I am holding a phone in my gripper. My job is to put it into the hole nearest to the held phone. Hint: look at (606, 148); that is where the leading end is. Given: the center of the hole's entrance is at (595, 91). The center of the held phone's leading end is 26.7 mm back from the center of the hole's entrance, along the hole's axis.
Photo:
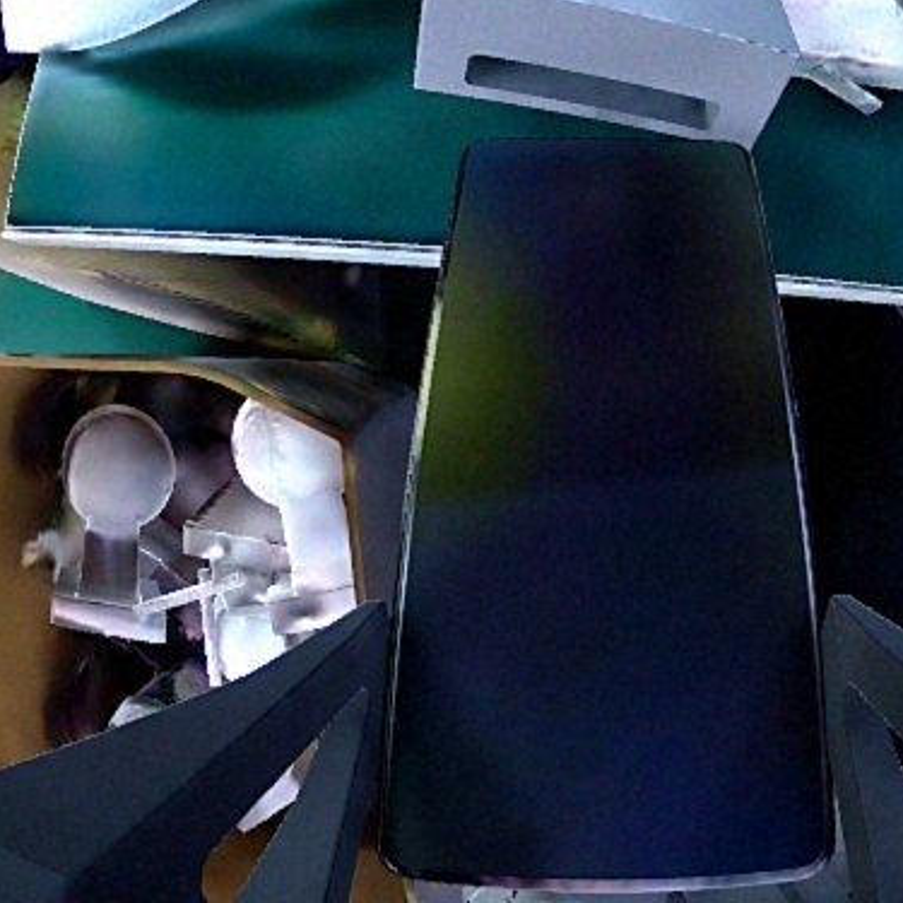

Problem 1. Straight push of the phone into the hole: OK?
Not yet. Turn the phone 14° clockwise, as seen from its tail end. Shift the phone 2.9 mm left and 2.6 mm away from the camera. Then push it straight in.
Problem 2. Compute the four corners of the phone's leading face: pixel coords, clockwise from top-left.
(471, 134), (742, 138), (736, 165), (475, 161)
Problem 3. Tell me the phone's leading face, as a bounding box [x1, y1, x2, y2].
[471, 134, 742, 165]
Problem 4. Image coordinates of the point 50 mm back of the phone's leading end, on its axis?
(607, 312)
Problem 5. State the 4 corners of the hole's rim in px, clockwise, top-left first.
(468, 52), (723, 104), (709, 131), (463, 84)
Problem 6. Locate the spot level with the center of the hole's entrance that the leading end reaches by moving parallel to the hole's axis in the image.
(605, 84)
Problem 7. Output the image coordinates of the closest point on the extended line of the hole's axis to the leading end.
(595, 156)
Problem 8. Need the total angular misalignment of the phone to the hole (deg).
0°
